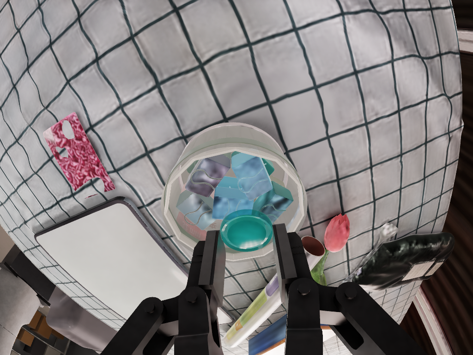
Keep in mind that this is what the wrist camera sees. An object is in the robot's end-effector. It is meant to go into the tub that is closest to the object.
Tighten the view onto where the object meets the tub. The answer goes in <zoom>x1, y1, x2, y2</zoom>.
<zoom>100, 60, 350, 310</zoom>
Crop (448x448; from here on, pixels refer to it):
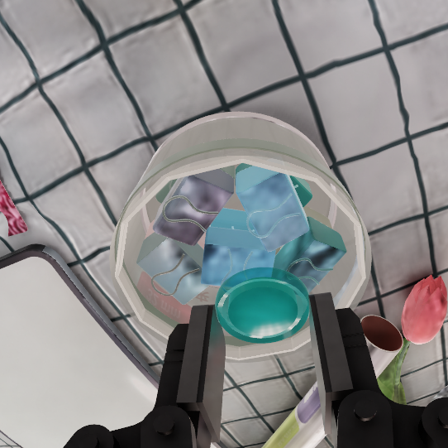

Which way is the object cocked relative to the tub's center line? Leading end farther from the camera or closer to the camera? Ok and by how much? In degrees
0 degrees

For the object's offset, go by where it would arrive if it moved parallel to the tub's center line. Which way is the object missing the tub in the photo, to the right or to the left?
It's missing it to the right.

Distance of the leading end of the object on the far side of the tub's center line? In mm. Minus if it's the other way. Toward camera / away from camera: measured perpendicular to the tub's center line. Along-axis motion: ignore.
-9.3

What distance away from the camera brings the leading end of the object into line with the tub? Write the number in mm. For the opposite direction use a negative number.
9.3

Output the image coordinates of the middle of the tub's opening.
(240, 279)

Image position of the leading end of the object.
(262, 301)

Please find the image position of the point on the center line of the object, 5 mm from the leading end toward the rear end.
(263, 312)

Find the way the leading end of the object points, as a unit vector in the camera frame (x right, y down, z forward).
[0.01, -0.51, 0.86]

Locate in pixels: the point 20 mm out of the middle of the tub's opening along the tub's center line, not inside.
(240, 317)

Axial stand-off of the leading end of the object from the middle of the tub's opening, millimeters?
22.2 mm

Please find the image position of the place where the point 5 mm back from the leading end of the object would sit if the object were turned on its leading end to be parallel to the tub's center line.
(263, 312)

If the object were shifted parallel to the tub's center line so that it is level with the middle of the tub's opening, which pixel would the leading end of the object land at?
(259, 258)
